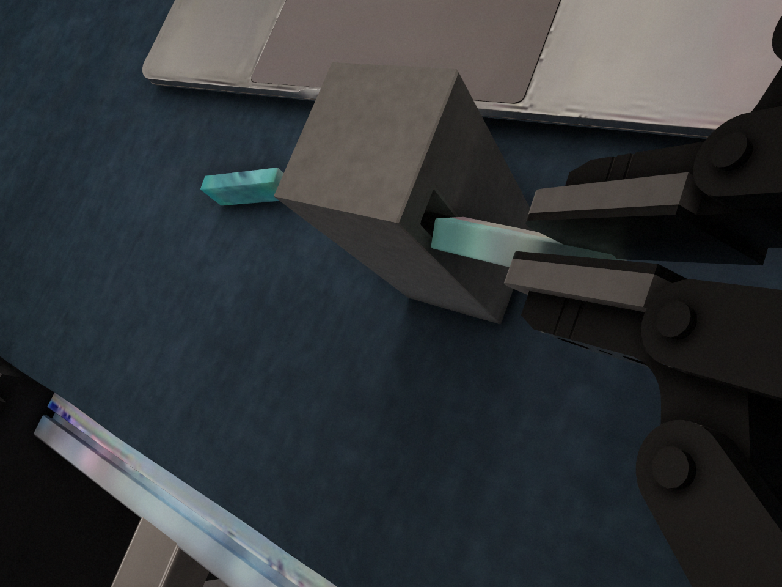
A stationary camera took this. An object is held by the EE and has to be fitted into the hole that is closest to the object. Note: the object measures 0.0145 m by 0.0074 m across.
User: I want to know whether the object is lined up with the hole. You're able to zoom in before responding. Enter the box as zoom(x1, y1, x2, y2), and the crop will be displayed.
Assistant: zoom(370, 100, 580, 310)
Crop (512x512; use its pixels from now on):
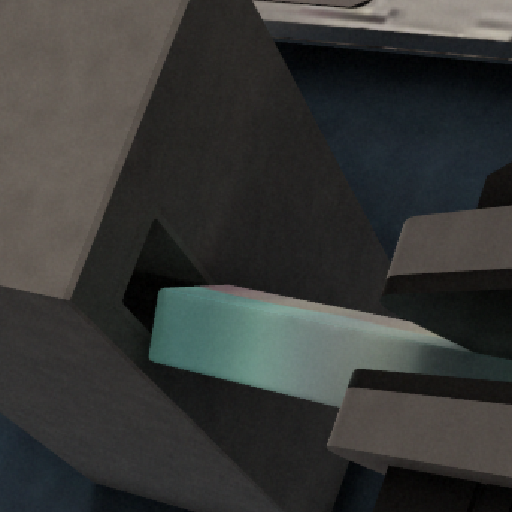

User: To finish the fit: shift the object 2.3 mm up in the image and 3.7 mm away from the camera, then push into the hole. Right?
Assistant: No. That move goes the wrong way. Turn the object 27° clockwise, as seen from its rear end. Shift the object 2.3 mm up in the image and 3.7 mm toward the camera. Then slide it straight in.

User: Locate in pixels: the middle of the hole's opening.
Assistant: [168, 294]

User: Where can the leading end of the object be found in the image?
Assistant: [187, 321]

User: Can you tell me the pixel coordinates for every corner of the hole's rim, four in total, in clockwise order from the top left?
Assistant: [154, 216], [211, 287], [181, 365], [121, 302]

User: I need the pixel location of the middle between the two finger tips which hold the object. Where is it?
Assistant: [503, 380]

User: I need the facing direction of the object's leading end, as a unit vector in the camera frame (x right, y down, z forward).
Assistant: [-0.81, -0.25, 0.53]

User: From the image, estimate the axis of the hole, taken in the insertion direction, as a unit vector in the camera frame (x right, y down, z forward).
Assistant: [-0.83, -0.24, 0.51]

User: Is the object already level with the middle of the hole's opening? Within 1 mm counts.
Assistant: Yes

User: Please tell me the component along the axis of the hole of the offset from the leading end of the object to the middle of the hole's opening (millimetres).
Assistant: 0.8 mm

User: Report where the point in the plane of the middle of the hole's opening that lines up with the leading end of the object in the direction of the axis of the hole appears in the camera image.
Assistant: [180, 319]

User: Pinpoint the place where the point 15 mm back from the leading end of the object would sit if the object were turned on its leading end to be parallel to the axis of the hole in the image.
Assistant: [322, 350]
